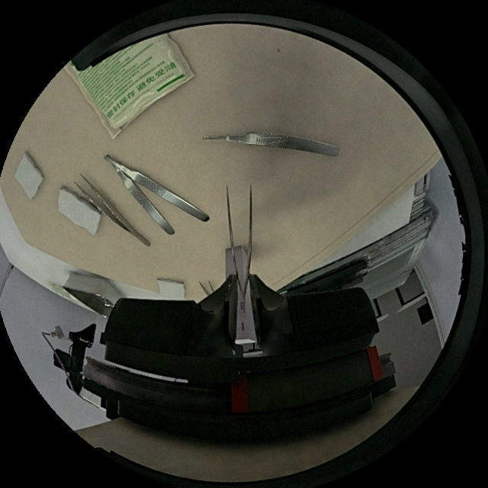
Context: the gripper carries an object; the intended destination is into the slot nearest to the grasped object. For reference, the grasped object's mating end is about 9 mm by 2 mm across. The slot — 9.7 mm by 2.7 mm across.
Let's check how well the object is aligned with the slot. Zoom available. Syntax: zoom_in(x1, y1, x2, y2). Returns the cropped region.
zoom_in(200, 260, 300, 360)
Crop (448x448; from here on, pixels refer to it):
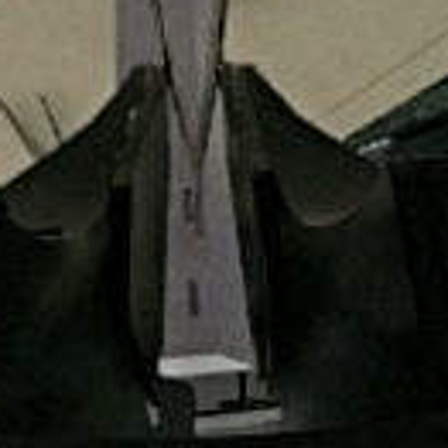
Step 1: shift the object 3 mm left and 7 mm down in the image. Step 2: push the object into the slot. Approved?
No. That move goes the wrong way. Tilt the object's rear end 15° left and 10° down in the image, pivoting on its leading end. Shift the object 3 mm left and 7 mm up in the image. Then slide it straight in.
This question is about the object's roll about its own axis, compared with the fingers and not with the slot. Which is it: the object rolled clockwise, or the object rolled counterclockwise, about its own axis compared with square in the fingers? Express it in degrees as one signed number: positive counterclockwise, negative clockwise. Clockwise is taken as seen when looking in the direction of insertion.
2
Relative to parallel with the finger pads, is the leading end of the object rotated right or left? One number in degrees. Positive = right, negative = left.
-1
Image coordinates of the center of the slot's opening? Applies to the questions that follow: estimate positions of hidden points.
[187, 206]
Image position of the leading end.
[199, 228]
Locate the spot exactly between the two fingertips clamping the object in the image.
[192, 55]
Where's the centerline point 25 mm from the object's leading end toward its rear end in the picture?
[196, 178]
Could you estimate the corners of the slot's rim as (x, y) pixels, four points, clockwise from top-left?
[181, 189], [191, 187], [194, 223], [183, 225]
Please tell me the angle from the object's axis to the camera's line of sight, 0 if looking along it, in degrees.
26
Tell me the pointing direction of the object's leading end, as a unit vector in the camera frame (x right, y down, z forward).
[0.02, 0.75, 0.67]
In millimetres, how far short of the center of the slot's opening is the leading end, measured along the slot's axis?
1 mm
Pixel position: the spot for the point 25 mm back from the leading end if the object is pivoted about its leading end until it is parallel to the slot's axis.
[166, 198]
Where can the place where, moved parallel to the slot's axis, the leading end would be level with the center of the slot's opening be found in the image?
[200, 230]
